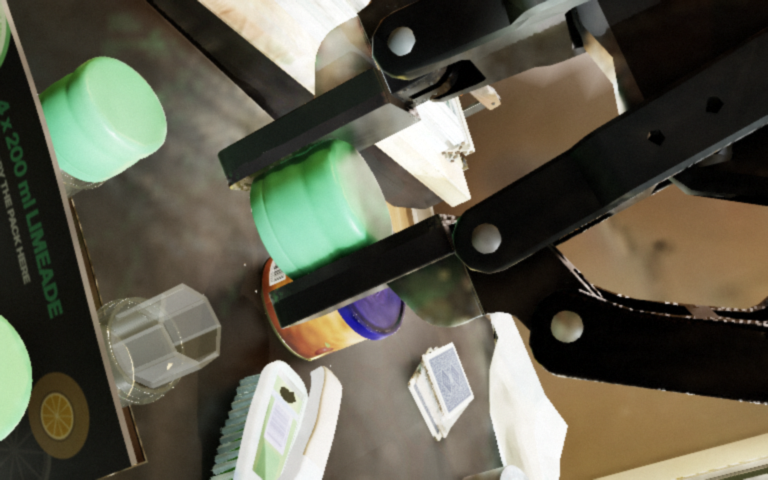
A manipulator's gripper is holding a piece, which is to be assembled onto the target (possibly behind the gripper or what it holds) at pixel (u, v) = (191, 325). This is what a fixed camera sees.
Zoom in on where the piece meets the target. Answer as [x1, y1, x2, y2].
[10, 50, 440, 480]
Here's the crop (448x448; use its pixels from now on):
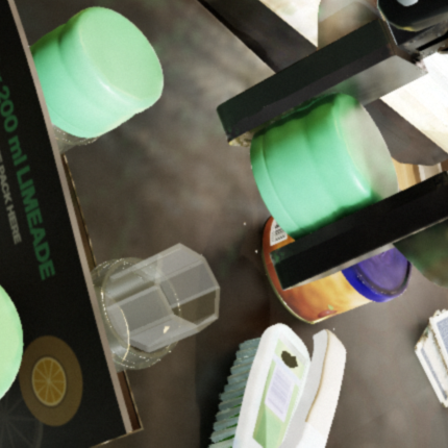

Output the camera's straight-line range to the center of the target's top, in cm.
16.1 cm

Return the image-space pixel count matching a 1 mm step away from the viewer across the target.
3.0

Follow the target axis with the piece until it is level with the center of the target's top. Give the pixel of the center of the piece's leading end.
(162, 248)

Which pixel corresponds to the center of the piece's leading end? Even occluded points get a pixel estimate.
(288, 187)

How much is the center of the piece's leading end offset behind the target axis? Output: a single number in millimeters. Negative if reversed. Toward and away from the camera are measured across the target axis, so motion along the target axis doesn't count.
-2.5

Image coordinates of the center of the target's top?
(189, 286)

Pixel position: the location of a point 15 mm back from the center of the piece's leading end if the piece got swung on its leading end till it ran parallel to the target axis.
(351, 156)

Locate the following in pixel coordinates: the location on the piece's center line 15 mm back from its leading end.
(353, 156)

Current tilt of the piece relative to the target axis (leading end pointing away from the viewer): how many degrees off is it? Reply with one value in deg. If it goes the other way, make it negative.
-4

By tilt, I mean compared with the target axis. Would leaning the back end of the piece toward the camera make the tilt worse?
No

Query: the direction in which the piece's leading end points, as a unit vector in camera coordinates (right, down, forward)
[-0.87, 0.38, 0.30]

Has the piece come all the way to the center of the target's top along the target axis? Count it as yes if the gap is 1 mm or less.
no

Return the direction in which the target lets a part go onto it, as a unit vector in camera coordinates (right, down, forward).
[-0.85, 0.38, 0.37]

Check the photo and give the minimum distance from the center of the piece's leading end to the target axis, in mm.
10.4 mm
